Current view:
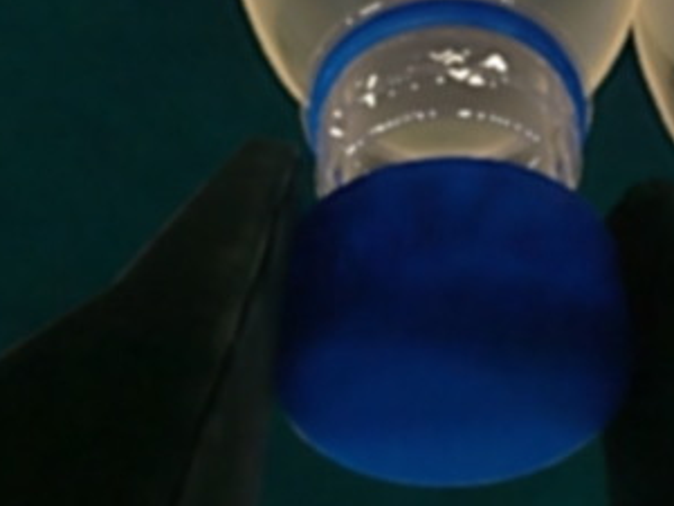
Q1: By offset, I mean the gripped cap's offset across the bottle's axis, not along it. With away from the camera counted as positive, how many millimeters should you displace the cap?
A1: 2.1 mm
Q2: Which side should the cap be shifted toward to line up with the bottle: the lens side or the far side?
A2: the far side
